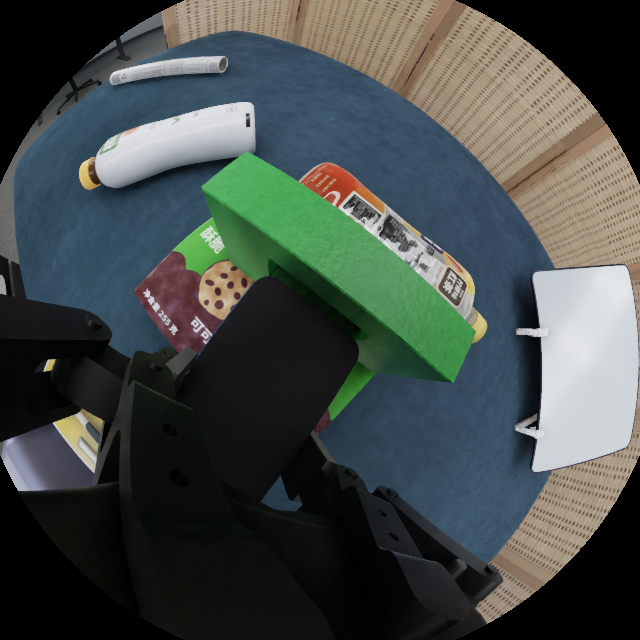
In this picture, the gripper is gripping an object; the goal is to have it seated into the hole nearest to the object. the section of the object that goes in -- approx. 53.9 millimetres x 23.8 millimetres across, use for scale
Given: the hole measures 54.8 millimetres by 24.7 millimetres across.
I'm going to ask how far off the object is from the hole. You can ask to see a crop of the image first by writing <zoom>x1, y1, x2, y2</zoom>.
<zoom>160, 200, 480, 520</zoom>
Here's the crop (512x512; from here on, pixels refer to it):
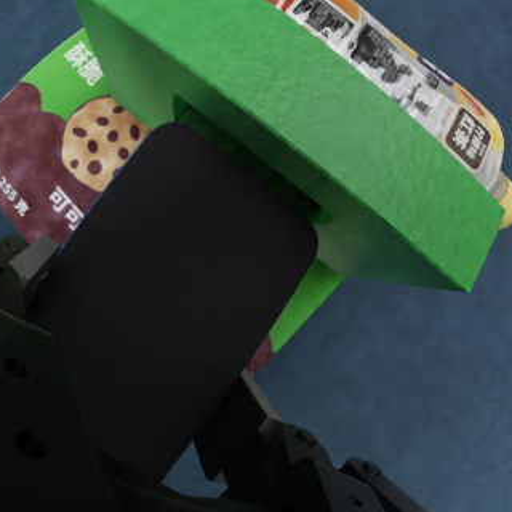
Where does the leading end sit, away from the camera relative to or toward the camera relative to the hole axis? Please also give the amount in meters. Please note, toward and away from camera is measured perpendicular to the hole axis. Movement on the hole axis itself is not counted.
toward, 0.003 m
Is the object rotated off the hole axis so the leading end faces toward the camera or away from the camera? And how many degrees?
away, 1 degree
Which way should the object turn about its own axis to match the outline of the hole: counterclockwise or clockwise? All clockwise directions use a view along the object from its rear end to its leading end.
counterclockwise
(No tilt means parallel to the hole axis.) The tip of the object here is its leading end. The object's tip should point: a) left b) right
b
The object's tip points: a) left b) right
a
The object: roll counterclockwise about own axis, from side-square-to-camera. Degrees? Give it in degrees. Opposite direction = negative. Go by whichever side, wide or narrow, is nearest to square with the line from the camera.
-15
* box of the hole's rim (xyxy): [172, 90, 340, 226]
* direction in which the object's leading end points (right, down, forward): [0.55, -0.80, 0.24]
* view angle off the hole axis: 74 degrees
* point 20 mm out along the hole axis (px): (205, 222)
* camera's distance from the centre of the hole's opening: 10.8 cm
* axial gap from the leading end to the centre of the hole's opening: 0.004 m
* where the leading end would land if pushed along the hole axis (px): (251, 163)
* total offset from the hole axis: 0.003 m
